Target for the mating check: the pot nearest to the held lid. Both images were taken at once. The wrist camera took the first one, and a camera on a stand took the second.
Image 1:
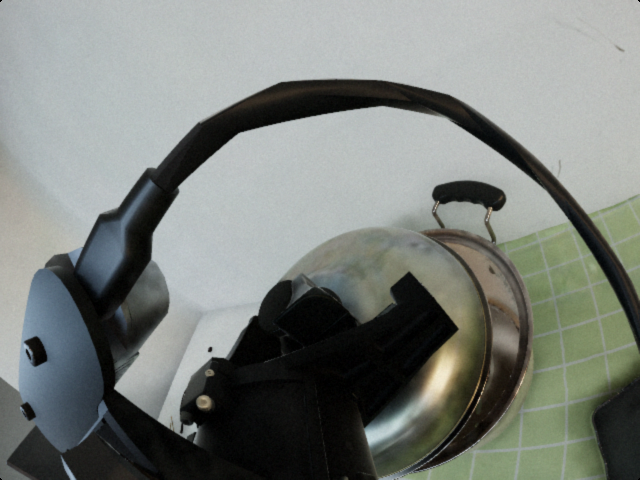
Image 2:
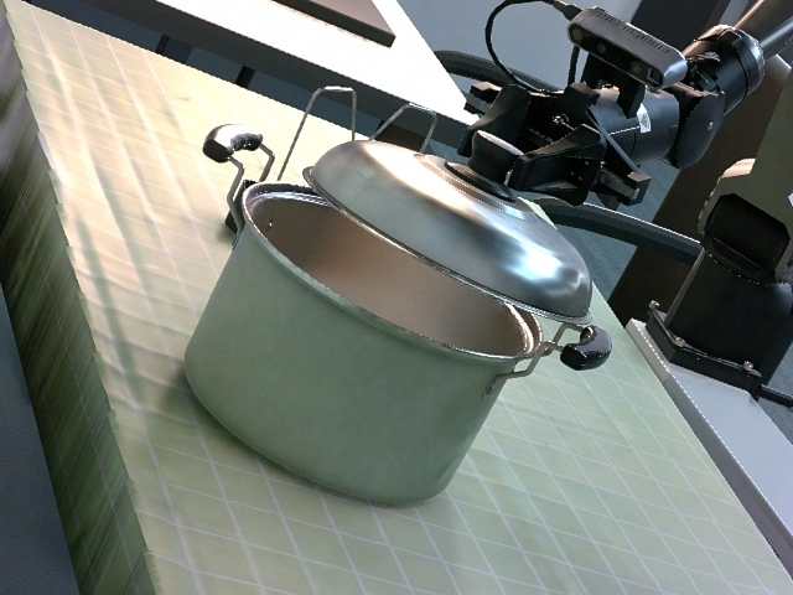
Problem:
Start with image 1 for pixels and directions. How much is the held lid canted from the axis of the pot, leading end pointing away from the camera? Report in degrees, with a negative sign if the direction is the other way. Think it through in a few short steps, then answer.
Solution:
If it were straight, the held lid would be seen about 46° from end-on
It's seen about 39° from end-on
Its tail end leans 46 - 39 = 7° toward the camera, so its leading end points away from the camera
So: 7
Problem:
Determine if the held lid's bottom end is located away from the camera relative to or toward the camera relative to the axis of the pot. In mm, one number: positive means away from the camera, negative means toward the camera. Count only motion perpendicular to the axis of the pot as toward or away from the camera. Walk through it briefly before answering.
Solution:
Image 1: leading end at (349, 345), pot at (394, 336)
Image 2: leading end at (446, 245), pot at (394, 266)
Let g be the gap along the axis, d the offset away from image 1's camera, and s the offset downward in image 1
s ≈ 25.0 mm
In image 1 it looks 25.4 mm out along the axis: 0.63 g + 0.77 d - 0.07 s = 25.4
In image 2 it looks 28.1 mm out along the axis: 0.96 g - 0.29 d - 0.02 s = 28.1
Solving: g = 32.4 mm, d = 8.7 mm
So: 8.7
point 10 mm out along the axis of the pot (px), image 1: (388, 332)
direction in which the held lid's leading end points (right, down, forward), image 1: [0.63, 0.56, 0.54]
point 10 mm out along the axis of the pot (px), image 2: (401, 253)
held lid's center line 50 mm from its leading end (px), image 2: (481, 179)
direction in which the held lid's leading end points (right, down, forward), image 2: [-0.45, 0.87, 0.19]
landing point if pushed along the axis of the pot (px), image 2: (425, 286)
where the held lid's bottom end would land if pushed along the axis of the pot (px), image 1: (372, 358)
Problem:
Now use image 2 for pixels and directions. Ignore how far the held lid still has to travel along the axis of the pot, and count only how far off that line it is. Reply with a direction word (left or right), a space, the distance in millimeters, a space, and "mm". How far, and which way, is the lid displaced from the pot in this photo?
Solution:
right 24.6 mm
